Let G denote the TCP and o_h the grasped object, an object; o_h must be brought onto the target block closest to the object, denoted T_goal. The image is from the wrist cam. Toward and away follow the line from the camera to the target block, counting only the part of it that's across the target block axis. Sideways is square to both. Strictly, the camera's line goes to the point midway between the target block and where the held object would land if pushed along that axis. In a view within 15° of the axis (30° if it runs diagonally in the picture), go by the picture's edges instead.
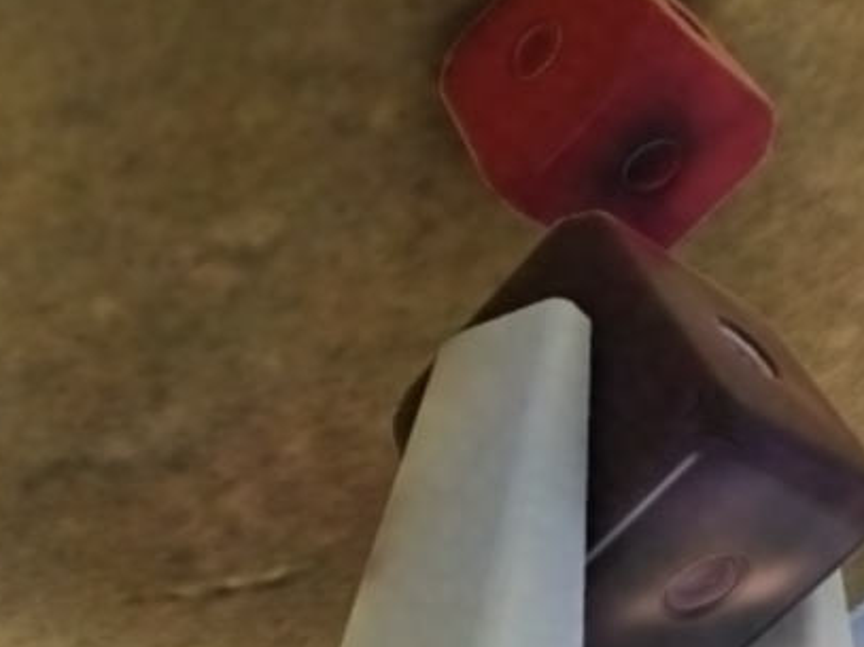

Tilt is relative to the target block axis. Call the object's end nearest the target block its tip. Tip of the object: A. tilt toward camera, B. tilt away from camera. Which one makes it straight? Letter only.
A
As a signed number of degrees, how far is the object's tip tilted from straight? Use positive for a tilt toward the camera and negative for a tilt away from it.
-8°
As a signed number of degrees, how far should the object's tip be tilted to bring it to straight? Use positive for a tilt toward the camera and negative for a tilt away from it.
+8°
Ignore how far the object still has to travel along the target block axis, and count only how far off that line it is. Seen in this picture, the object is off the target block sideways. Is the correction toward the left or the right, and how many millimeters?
Toward the right, 21 mm
